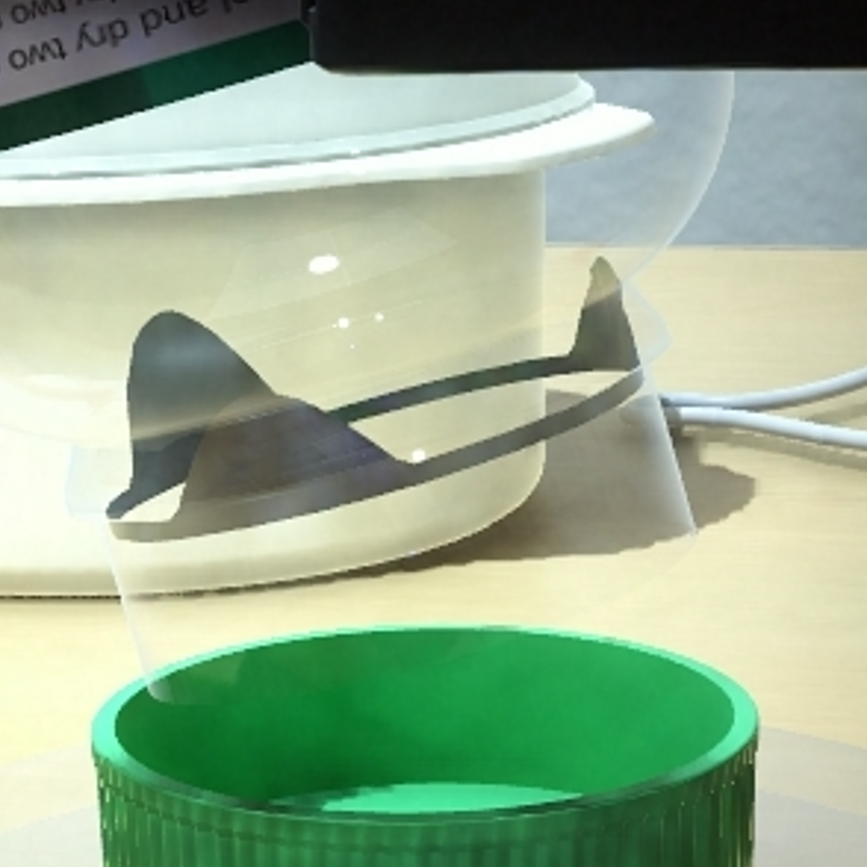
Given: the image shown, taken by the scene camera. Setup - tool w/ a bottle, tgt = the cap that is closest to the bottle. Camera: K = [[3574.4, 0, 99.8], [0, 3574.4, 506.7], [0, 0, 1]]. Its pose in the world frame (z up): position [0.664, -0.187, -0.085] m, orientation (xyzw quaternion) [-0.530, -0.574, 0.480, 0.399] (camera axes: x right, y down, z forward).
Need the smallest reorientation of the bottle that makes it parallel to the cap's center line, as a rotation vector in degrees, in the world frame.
[-14, 3, 0]
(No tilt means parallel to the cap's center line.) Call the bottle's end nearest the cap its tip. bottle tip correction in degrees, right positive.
-14.0
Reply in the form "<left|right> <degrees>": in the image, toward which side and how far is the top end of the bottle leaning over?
left 14.0
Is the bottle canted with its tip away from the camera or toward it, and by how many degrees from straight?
Tip toward the camera, 3.6°
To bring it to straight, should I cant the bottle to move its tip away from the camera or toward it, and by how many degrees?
Tip away from the camera, 3.6°
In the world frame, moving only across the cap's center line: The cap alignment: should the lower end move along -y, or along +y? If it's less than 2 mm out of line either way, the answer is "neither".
neither
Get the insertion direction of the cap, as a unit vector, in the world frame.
[0.00, 0.00, -1.00]
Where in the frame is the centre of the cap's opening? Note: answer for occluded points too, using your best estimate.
(421, 718)
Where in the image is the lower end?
(420, 609)
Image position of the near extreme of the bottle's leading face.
(417, 669)
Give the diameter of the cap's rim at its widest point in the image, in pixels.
623 px
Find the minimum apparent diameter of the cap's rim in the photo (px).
173 px
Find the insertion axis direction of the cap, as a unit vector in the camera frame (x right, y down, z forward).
[0.05, 0.97, 0.22]
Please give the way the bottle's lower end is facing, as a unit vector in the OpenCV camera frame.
[0.29, 0.95, 0.13]
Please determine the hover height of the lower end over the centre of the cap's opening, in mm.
10.1 mm
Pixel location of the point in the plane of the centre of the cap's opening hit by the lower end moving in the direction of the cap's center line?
(423, 718)
